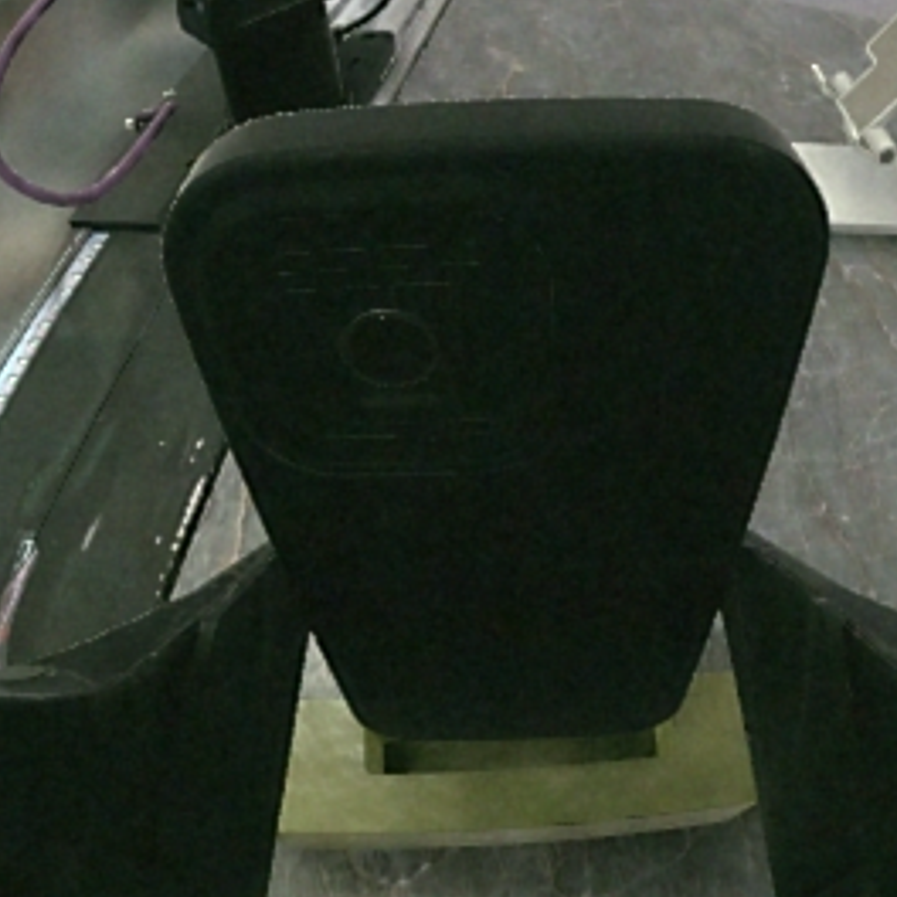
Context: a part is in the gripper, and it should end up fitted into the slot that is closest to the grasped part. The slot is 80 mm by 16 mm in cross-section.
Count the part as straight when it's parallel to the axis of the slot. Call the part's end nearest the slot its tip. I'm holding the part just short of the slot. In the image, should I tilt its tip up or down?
Up
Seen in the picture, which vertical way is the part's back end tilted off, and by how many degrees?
Up, 7.5°
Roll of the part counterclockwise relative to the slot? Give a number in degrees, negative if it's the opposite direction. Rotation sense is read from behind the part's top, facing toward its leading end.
-2.2
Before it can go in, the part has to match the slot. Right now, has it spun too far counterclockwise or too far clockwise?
clockwise
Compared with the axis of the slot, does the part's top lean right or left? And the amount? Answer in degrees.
left, 0.4 degrees
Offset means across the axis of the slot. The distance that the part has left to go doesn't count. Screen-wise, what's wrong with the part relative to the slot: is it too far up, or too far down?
It's too far up on the screen.
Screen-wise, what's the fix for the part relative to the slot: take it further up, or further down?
Take it further down on the screen.
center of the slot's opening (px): (519, 738)
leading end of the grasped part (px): (518, 719)
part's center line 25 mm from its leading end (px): (515, 677)
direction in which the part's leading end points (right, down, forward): [0.03, 0.69, 0.72]
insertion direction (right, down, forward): [0.02, 0.59, 0.81]
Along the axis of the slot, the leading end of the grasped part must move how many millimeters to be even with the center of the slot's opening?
Can't tell exactly from nearly end-on: probably 0 to 17 mm. A side view would help.
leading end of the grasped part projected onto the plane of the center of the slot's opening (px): (518, 728)
